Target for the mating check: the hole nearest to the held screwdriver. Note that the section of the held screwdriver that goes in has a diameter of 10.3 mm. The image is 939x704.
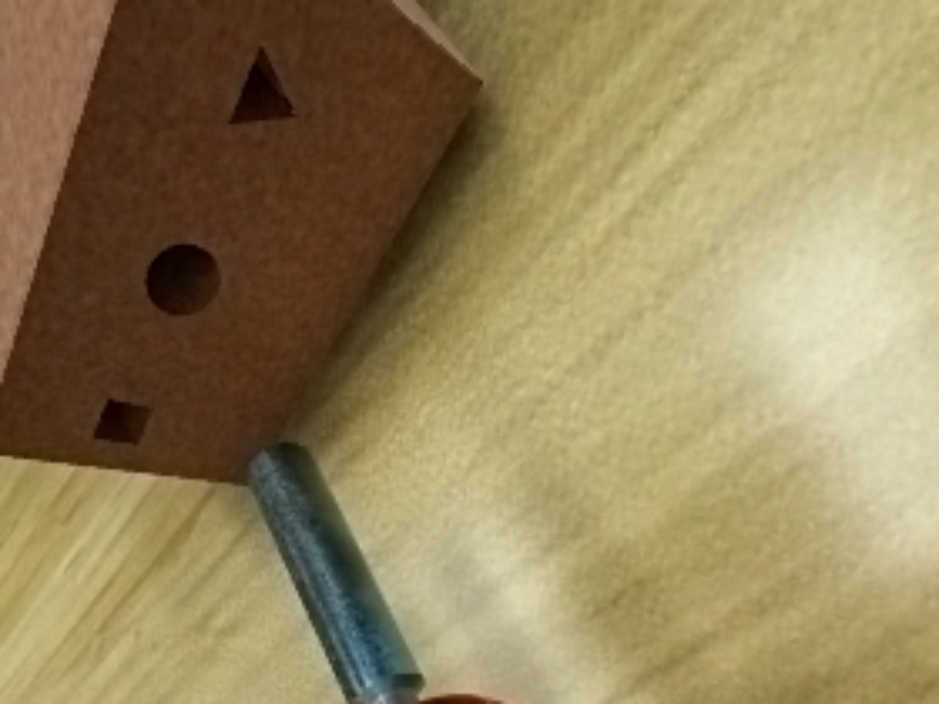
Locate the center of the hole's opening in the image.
(183, 281)
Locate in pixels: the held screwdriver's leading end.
(280, 468)
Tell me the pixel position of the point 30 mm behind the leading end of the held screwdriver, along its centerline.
(359, 633)
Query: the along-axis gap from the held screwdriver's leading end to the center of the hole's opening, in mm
33.9 mm
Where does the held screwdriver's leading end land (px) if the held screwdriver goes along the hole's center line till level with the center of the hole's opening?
(176, 305)
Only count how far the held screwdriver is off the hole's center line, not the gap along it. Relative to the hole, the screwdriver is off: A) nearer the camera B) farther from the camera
B
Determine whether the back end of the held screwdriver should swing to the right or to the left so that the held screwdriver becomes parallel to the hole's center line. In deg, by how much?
Right, 6 degrees
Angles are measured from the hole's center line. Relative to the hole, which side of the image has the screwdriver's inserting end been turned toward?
Right
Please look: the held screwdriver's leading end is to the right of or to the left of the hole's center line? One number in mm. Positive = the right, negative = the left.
-3.0
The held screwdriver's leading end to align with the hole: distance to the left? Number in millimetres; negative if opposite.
-3.0
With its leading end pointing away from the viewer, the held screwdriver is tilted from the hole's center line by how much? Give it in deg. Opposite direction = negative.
5
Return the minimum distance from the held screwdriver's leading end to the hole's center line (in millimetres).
4.1 mm
